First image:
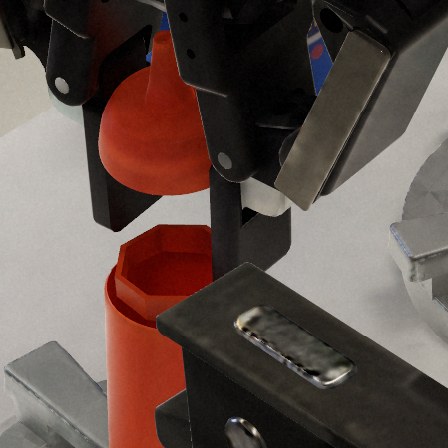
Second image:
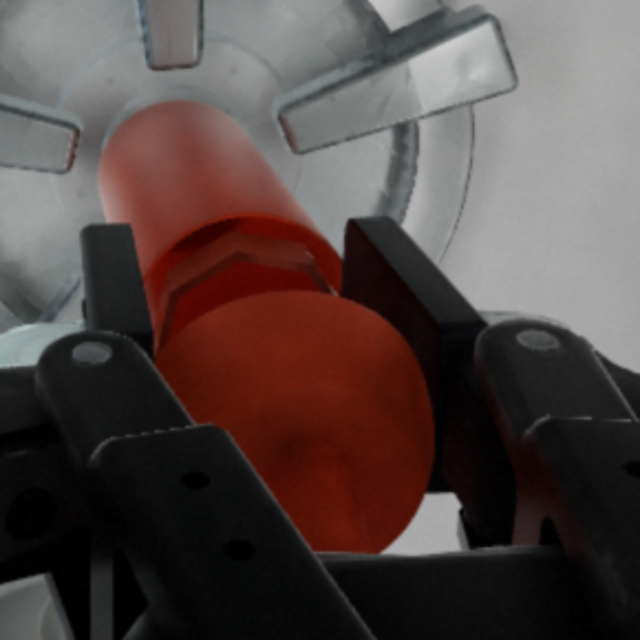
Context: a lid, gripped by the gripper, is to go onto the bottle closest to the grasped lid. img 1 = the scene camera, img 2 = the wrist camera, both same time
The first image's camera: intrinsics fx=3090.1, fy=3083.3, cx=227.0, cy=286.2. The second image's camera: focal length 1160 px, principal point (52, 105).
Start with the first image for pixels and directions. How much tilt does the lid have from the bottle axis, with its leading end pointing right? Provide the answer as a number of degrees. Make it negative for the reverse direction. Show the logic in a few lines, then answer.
Leading end at (175, 142)
30 mm back along its center line: (158, 45)
If it were straight, that would be at (165, 35)
The difference has a component of 7.5 px left
At about 4.53 px/mm, that's 7.5 / 4.53 = 1.7 mm
Its tail end leans asin(1.7 / 30) = 3° that way, so its leading end points right
Answer: 3
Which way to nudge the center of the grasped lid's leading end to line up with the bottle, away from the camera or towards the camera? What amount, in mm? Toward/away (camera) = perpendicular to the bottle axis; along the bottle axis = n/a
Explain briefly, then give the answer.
The first image: leading end at (175, 142), bottle at (175, 261)
The second image: leading end at (278, 415), bottle at (254, 343)
Let g be the gap along the axis, d the offset away from the first image's camera, and s the offset to the right in the first image
s ≈ 2.7 mm
In the first image it looks 27.0 mm out along the axis: 0.78 g + 0.63 d = 27.0
In the second image it looks 8.9 mm out along the axis: 0.48 g - 0.79 d - 0.37 s = 8.9
Solving: g = 30.0 mm, d = 5.7 mm
Answer: towards, 5.7 mm
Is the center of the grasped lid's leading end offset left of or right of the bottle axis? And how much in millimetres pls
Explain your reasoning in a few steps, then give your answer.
Leading end at (175, 142), bottle at (175, 261)
Gap along the axis ≈ 30.1 mm
Pushed straight on, it lands at (185, 245)
Its miss has a component of 11.5 px right
Scale that way ≈ 4.29 px/mm
Offset = 11.5 / 4.29 = 2.7 mm
Answer: right, 2.7 mm
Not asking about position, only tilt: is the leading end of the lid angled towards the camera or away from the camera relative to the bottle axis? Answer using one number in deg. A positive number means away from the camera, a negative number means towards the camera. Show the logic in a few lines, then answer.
Leading end at (175, 142)
30 mm back along its center line: (158, 45)
If it were straight, that would be at (165, 35)
The difference has a component of 8.5 px towards the camera
At about 2.6 px/mm, that's 8.5 / 2.6 = 3.3 mm
Its tail end leans asin(3.3 / 30) = 6° that way, so its leading end points away from the camera
Answer: 6
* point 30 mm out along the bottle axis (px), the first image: (165, 159)
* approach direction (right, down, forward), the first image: [0.07, 0.77, 0.64]
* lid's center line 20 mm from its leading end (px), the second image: (317, 536)
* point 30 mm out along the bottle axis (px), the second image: (292, 459)
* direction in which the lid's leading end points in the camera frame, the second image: [-0.03, -0.38, 0.92]
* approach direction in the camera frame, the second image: [0.01, -0.27, 0.96]
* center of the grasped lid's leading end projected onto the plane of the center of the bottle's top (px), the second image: (241, 305)
